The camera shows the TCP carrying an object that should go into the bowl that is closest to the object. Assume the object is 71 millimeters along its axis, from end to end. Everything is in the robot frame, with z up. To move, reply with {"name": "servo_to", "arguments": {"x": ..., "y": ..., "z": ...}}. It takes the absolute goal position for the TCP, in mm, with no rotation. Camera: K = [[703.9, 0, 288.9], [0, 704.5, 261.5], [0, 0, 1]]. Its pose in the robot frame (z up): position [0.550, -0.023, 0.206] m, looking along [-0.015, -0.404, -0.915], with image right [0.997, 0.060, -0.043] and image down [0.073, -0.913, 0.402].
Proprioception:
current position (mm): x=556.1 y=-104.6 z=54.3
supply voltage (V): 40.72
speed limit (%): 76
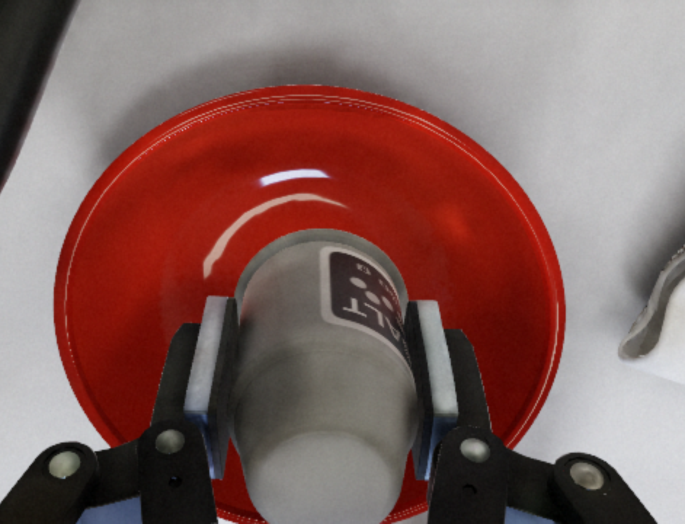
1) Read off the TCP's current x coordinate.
556.1
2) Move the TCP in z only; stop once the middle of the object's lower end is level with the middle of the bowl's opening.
{"name": "servo_to", "arguments": {"x": 556.1, "y": -104.6, "z": 28.8}}
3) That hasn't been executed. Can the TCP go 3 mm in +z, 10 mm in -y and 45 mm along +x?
{"name": "servo_to", "arguments": {"x": 601.1, "y": -114.6, "z": 57.3}}
